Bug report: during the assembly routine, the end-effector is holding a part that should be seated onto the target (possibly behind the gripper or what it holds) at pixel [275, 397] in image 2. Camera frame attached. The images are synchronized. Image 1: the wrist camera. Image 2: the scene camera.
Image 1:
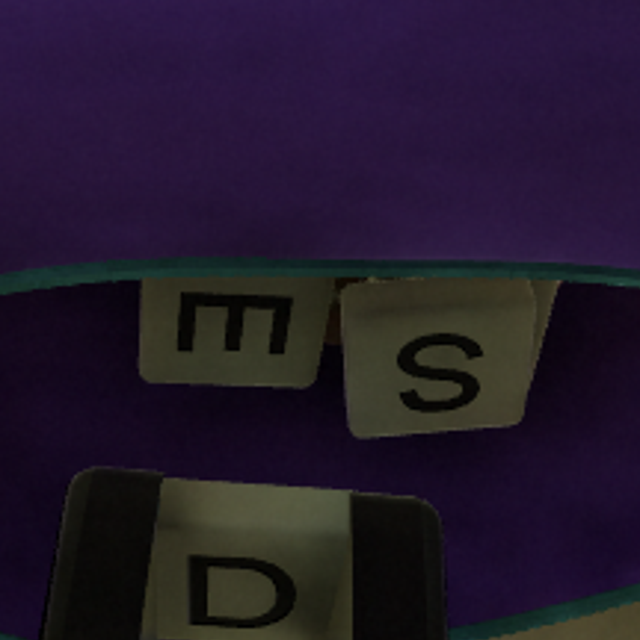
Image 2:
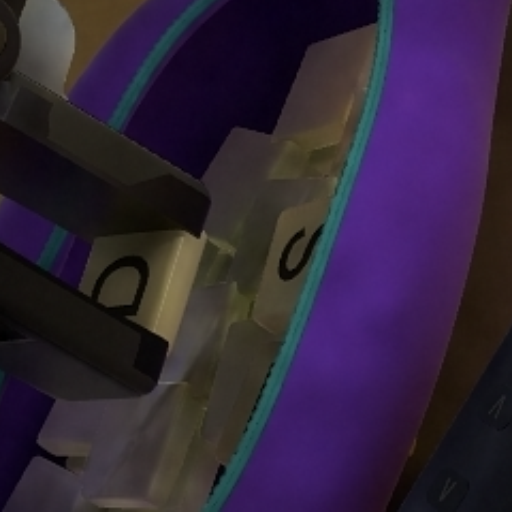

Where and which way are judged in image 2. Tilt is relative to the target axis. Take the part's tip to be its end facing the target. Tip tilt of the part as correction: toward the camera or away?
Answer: As correction, the tip should be tilted 4° toward the camera.

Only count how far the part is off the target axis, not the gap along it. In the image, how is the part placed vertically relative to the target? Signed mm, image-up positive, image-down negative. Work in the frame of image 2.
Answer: +0.9 mm

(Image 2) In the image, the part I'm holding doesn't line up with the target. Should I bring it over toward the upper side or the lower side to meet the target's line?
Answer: lower

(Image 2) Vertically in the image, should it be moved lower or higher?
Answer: Lower

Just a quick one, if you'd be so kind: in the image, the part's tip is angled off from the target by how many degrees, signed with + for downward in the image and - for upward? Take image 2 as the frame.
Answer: -4°

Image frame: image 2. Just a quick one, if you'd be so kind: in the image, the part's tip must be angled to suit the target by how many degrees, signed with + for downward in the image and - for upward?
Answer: +4°

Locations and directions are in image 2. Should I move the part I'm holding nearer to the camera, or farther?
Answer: I should move it farther.

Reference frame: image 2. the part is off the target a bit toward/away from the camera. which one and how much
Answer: toward, 1.3 mm

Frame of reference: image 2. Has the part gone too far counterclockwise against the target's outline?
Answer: Yes
